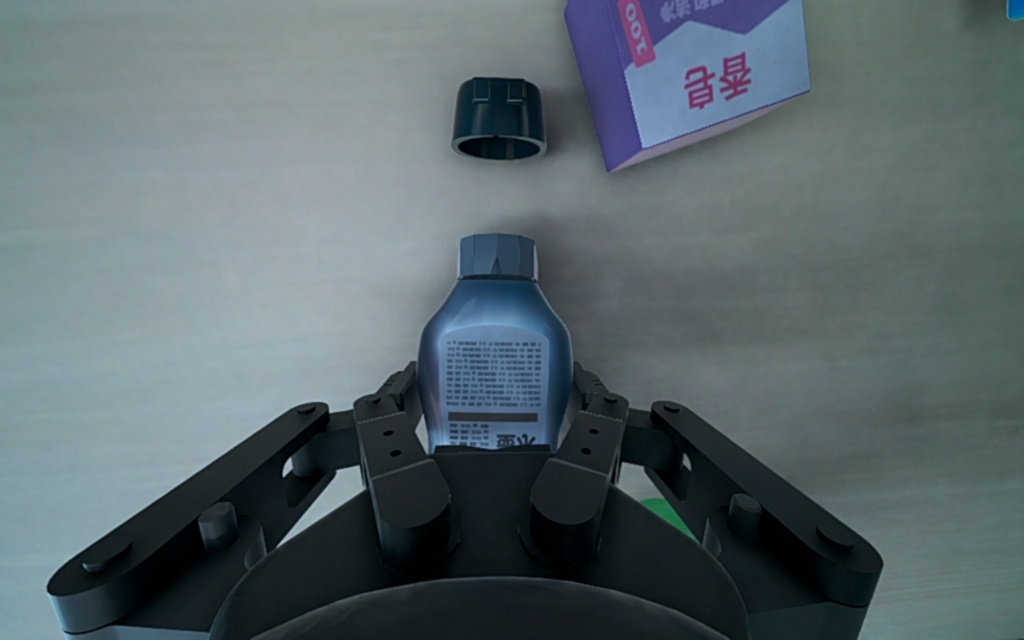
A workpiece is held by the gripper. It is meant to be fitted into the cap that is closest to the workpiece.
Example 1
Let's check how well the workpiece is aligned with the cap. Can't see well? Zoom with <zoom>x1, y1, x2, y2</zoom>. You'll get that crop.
<zoom>260, 0, 710, 450</zoom>
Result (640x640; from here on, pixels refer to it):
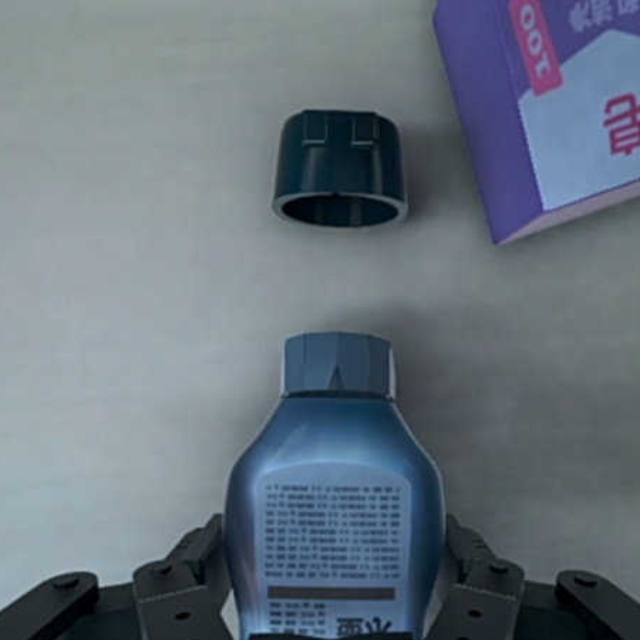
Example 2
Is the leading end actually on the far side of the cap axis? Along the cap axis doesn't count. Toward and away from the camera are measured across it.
No
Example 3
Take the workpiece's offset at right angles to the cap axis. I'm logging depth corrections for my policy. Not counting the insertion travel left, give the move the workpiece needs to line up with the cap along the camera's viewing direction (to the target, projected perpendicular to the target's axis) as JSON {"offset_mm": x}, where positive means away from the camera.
{"offset_mm": 2.6}
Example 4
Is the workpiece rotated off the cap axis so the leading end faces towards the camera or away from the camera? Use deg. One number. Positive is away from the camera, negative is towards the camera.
15
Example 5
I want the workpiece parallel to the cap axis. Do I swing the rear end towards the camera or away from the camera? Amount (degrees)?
Away, 15°
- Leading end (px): [338, 347]
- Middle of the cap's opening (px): [340, 212]
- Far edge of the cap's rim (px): [340, 227]
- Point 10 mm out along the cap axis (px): [340, 249]
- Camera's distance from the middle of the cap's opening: 15.1 cm
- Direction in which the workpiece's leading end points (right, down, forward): [0.02, -1.00, 0.02]
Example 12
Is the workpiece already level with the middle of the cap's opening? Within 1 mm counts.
No
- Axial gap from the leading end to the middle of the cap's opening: 38.7 mm
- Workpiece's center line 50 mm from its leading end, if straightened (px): [337, 499]
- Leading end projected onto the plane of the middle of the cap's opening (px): [339, 210]
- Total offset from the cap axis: 2.6 mm
